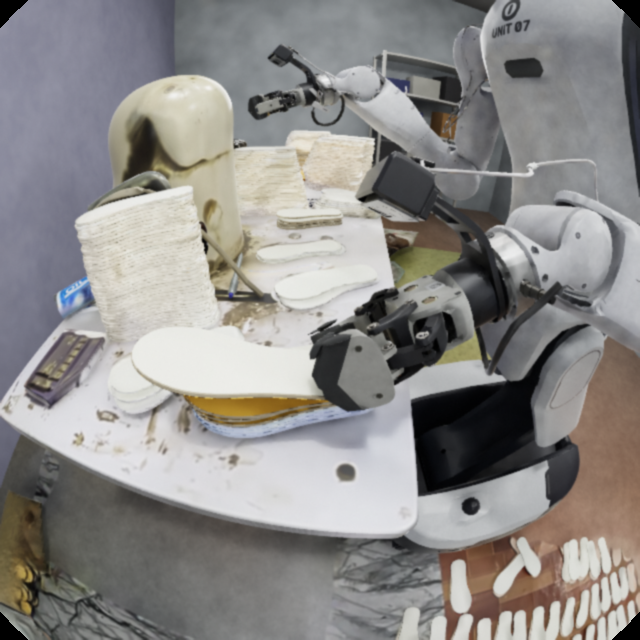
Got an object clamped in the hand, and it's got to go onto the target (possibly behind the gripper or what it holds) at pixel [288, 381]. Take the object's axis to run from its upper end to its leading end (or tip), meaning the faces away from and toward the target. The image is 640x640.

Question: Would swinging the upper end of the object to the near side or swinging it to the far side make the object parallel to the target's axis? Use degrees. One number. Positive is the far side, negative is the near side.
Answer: -7

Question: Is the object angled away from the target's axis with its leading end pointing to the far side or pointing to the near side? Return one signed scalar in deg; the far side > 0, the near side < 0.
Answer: -7

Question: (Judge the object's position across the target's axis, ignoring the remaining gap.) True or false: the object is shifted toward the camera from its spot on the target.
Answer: True

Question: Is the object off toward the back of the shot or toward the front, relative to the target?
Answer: Toward the front

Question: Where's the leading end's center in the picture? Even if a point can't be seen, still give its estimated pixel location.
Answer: (251, 371)

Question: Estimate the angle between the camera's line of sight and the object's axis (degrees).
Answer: 48°

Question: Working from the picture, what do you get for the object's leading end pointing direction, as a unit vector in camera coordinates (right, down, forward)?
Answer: [-0.24, 0.84, 0.49]

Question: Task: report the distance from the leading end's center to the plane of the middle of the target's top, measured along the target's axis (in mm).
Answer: 32.3 mm

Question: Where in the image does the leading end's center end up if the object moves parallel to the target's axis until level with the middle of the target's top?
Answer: (257, 395)
